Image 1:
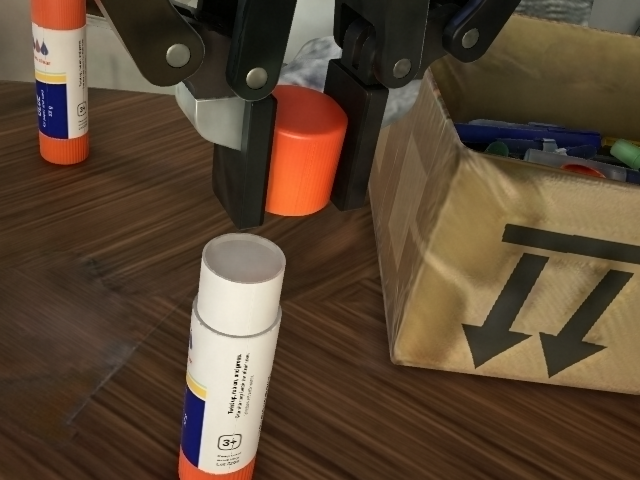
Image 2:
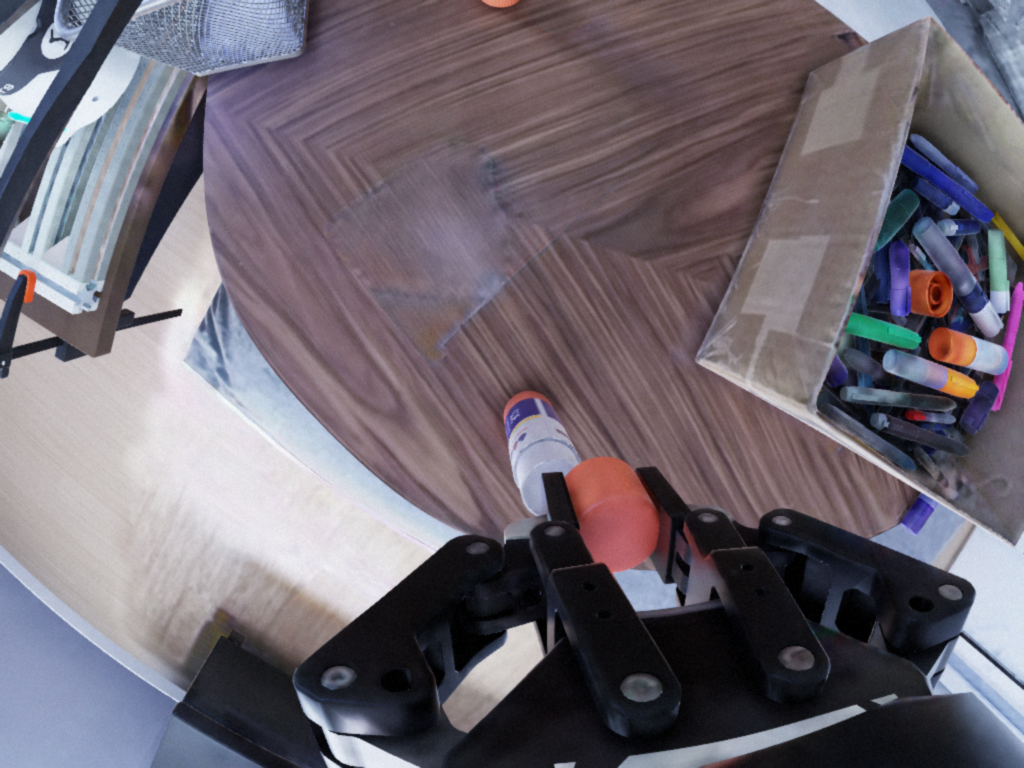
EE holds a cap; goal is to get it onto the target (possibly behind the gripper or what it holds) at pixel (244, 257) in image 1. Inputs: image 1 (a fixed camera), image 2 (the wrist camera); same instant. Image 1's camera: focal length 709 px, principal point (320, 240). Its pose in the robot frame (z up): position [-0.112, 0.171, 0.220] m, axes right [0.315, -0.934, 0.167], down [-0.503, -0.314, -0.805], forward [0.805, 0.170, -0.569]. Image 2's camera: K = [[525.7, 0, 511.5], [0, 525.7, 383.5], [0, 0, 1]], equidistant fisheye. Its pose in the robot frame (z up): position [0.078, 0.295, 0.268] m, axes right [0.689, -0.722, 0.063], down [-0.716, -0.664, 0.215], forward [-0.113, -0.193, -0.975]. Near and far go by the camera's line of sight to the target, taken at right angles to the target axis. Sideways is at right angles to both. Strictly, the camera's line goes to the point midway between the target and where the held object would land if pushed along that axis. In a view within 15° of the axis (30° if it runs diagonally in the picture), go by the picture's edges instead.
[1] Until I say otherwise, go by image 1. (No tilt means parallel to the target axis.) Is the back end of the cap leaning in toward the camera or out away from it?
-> toward
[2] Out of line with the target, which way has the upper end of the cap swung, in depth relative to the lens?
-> Toward the lens
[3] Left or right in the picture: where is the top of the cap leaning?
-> Right
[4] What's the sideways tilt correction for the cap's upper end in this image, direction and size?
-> Left, 1.6°
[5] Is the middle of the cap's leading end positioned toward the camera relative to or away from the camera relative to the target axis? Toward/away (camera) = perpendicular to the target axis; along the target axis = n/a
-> away
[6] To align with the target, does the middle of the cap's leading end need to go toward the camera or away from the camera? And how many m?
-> toward, 0.0108 m
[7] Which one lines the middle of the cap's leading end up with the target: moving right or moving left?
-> left
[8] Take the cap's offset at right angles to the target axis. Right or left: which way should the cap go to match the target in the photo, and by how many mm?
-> Left, 8.0 mm
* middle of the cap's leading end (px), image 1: (283, 186)
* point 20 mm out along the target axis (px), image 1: (252, 198)
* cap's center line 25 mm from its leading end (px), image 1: (299, 109)
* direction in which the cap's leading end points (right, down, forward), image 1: [-0.19, 0.76, 0.63]
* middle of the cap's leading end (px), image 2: (599, 494)
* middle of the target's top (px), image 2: (554, 490)
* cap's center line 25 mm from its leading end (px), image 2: (617, 536)
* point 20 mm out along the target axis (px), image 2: (562, 515)
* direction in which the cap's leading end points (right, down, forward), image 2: [-0.06, -0.29, 0.95]
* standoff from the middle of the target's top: 0.0185 m
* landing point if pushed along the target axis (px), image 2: (588, 472)
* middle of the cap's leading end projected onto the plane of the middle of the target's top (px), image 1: (274, 239)
